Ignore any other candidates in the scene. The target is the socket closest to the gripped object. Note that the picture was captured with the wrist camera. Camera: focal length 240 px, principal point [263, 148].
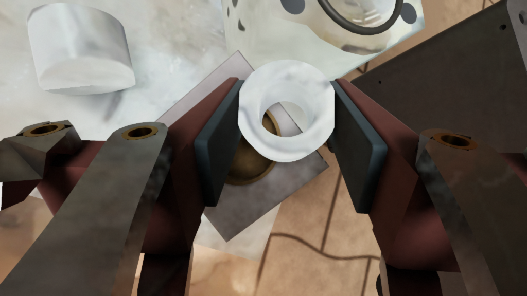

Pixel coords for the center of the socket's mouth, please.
[237, 141]

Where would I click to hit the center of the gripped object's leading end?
[284, 123]

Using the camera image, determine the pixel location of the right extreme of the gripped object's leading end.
[324, 123]

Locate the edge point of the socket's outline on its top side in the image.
[236, 100]

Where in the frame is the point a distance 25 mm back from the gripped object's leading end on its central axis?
[286, 109]

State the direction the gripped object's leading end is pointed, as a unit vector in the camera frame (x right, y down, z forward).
[0.06, 0.10, 0.99]

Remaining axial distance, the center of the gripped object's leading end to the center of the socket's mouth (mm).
Hard to tell when looking along the axis: probably 1 to 15 mm. A side view would help.

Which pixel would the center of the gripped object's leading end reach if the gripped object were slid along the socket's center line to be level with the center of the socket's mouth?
[284, 123]

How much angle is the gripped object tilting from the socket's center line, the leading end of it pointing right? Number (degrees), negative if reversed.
-1

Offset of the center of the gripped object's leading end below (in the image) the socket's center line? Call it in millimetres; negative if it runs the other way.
-9

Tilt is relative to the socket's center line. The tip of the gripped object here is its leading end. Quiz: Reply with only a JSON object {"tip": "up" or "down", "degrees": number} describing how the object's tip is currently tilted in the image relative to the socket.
{"tip": "down", "degrees": 11}
